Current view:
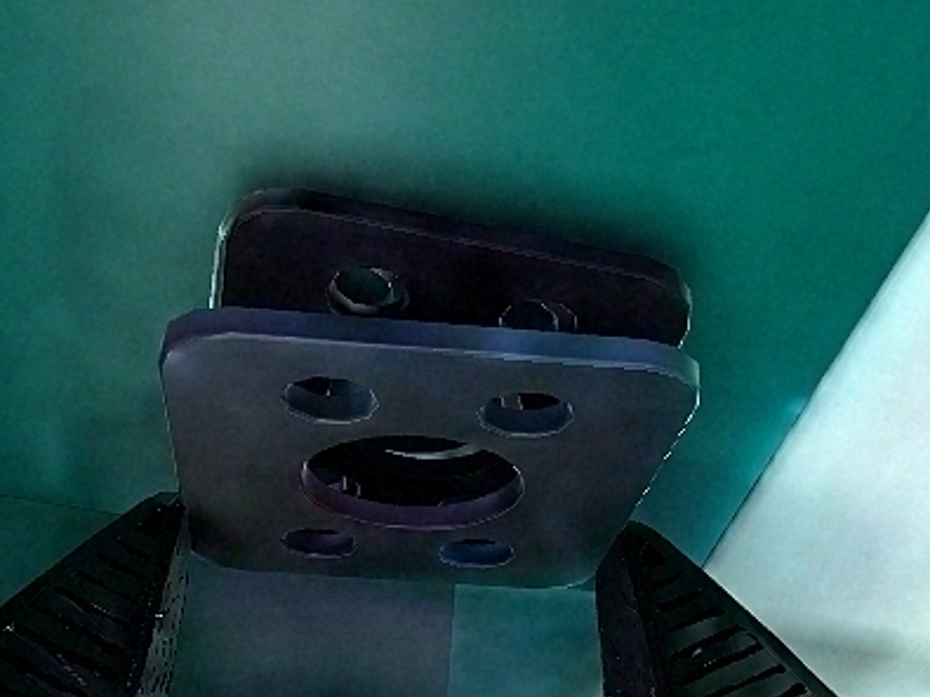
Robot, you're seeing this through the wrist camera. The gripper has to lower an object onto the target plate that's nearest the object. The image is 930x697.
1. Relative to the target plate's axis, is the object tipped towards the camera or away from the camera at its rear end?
Away
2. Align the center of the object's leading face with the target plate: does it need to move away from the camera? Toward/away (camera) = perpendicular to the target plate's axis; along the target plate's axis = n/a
Yes
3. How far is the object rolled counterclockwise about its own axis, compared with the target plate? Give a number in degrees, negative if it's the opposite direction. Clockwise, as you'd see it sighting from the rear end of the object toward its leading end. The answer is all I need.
4
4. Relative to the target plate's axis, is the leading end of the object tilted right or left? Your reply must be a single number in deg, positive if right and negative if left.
-4
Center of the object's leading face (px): [412, 462]
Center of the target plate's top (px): [423, 417]
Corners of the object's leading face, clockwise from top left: [154, 300], [718, 345], [586, 572], [192, 546]
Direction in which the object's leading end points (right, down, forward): [0.03, -0.87, 0.50]
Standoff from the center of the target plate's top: 12.6 mm
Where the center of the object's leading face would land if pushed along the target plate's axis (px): [421, 377]
